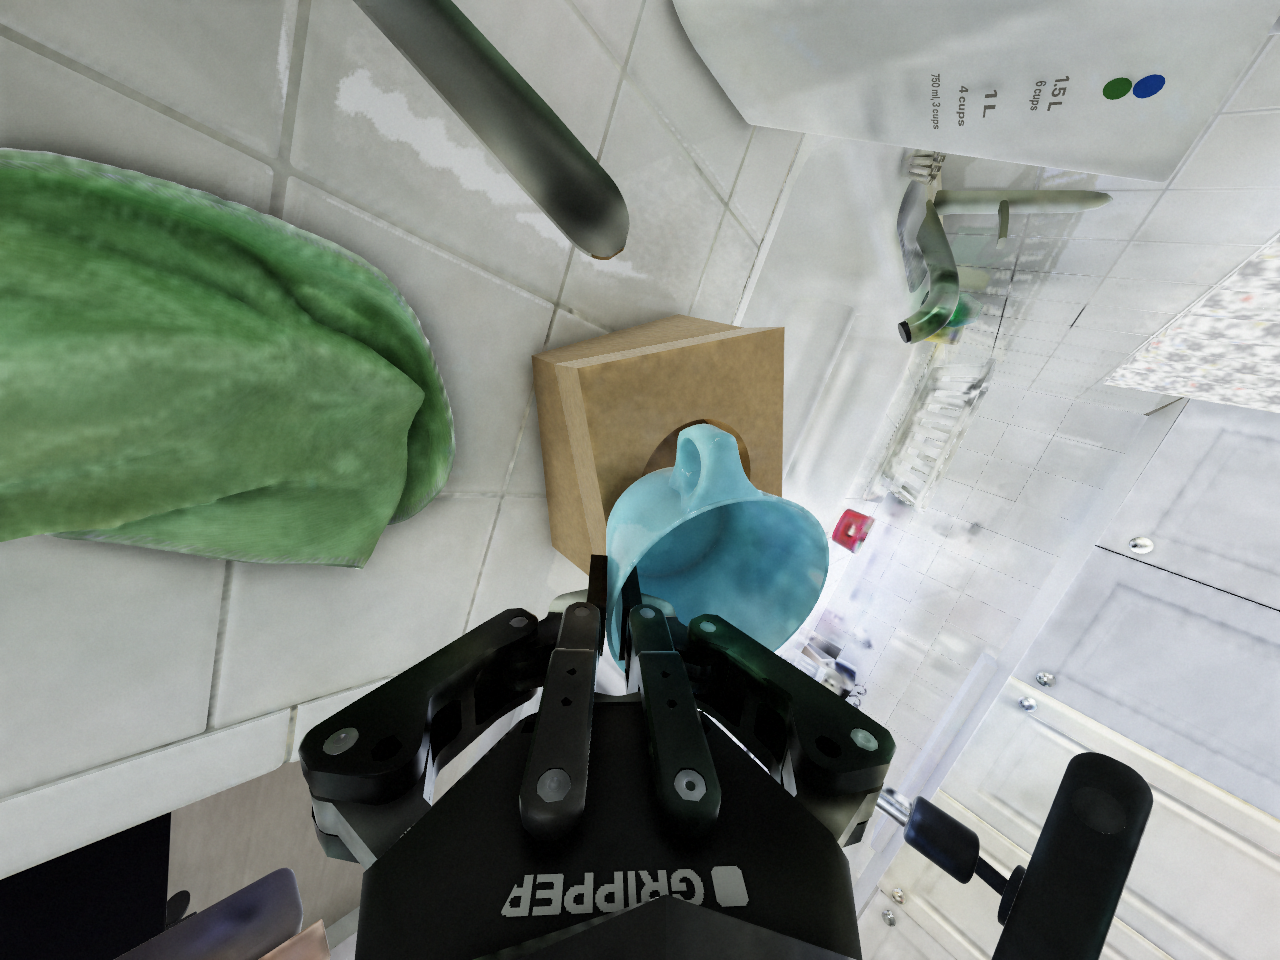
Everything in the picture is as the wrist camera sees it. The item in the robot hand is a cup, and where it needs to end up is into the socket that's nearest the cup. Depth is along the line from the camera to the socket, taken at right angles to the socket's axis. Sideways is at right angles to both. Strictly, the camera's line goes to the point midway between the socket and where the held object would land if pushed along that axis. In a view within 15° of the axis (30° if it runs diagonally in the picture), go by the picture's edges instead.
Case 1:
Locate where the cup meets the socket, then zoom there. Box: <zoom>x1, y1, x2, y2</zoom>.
<zoom>400, 320, 810, 730</zoom>
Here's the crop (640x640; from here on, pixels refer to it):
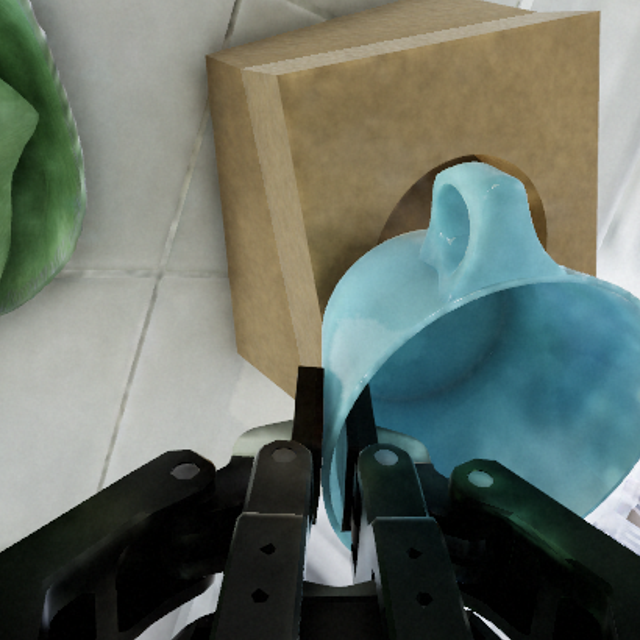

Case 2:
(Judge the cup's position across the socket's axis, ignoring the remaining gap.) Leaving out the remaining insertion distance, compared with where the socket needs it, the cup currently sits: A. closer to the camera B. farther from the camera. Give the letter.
A

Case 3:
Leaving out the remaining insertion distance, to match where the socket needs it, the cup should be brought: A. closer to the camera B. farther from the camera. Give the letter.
B

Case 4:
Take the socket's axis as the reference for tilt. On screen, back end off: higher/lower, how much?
Lower, 13°

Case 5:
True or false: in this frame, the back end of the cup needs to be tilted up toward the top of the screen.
True

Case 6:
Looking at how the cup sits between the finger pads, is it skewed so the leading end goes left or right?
Left
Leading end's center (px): x=416, y=315
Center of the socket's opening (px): x=465, y=263
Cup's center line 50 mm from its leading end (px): x=482, y=411
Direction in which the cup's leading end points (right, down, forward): [-0.31, -0.44, 0.84]
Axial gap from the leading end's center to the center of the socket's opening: 9.6 mm
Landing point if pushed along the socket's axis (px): x=401, y=305
